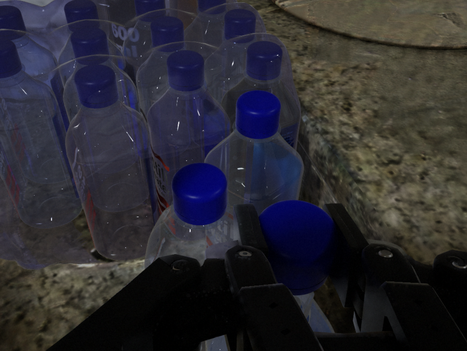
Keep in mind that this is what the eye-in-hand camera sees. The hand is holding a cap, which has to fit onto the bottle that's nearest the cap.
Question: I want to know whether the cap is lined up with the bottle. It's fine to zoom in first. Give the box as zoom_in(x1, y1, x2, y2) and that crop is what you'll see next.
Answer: zoom_in(200, 191, 360, 351)
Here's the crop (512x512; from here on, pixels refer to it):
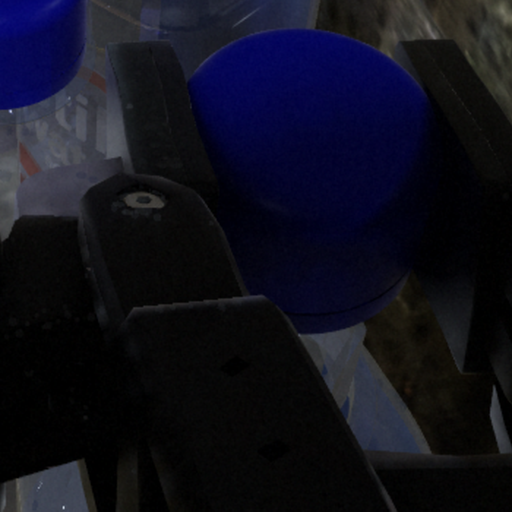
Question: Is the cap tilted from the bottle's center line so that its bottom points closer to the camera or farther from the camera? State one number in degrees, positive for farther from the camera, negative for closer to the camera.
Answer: 0
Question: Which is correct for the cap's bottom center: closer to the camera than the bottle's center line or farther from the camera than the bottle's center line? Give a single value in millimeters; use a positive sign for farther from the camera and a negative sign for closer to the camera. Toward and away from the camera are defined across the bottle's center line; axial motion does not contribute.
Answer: -3
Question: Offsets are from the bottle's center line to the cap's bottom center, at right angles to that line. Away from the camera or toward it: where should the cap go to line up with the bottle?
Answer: Away from it
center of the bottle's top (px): (273, 312)
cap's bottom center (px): (289, 225)
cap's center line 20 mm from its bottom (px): (312, 114)
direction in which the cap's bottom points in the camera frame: [-0.03, 0.73, 0.68]
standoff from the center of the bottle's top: 23 mm
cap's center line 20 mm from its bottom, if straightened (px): (311, 114)
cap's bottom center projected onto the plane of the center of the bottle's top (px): (268, 334)
